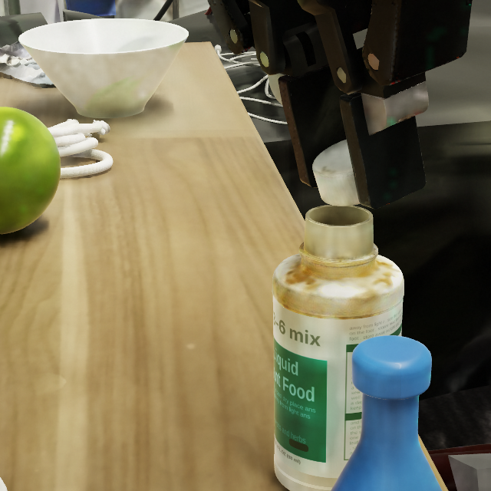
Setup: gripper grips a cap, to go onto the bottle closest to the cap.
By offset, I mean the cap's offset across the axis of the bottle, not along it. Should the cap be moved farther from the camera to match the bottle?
No
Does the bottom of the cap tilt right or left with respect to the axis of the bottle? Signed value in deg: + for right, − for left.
17
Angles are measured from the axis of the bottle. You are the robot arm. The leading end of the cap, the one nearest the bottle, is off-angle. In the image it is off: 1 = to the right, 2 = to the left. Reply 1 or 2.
1
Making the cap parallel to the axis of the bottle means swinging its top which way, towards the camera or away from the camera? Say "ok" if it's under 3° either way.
Away
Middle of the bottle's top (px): (339, 214)
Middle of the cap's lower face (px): (361, 184)
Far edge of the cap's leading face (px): (359, 167)
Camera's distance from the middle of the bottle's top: 38.9 cm
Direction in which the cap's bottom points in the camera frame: [0.32, 0.84, 0.44]
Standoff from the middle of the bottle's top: 7.4 mm
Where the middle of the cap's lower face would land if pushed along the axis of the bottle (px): (361, 206)
